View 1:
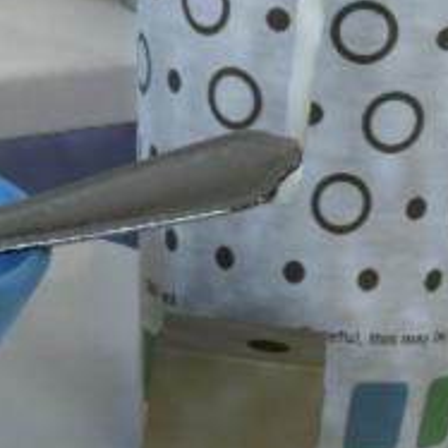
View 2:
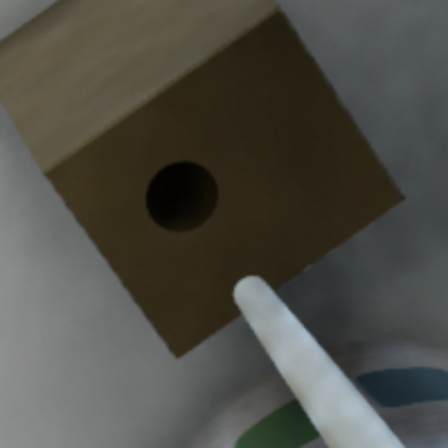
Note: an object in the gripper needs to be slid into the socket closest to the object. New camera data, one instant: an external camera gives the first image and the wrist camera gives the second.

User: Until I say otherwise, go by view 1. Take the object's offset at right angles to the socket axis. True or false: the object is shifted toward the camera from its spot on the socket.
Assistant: False
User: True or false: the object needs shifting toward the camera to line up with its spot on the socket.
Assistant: True
